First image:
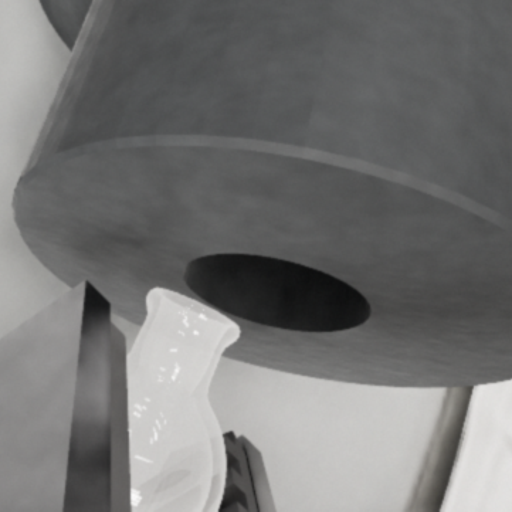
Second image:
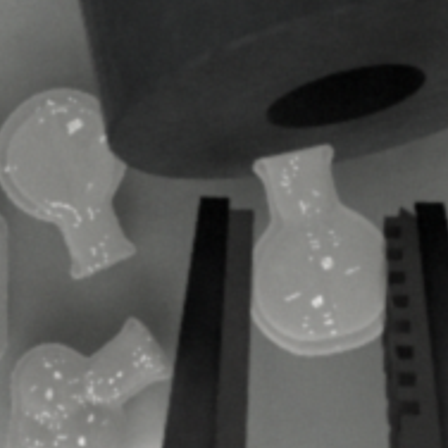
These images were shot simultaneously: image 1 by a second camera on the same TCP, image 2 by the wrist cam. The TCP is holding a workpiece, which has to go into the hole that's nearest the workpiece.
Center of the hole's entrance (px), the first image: (273, 296)
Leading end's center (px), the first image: (196, 306)
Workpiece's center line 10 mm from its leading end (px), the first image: (154, 401)
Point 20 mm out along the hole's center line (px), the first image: (234, 494)
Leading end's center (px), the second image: (291, 151)
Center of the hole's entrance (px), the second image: (346, 97)
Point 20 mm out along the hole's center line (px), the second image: (389, 256)
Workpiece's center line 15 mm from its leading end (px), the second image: (319, 274)
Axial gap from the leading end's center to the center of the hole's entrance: 4.4 mm
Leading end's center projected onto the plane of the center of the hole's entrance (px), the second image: (282, 118)
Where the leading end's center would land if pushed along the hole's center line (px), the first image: (206, 267)
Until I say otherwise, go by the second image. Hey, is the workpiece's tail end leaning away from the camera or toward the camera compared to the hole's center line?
Away
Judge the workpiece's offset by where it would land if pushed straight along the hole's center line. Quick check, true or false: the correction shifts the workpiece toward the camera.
True
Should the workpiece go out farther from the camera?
No
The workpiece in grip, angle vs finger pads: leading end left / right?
Left
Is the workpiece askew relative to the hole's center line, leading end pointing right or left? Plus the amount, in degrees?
1 degree right
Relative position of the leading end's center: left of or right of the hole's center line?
Left
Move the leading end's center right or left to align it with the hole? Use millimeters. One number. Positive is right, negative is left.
8.1
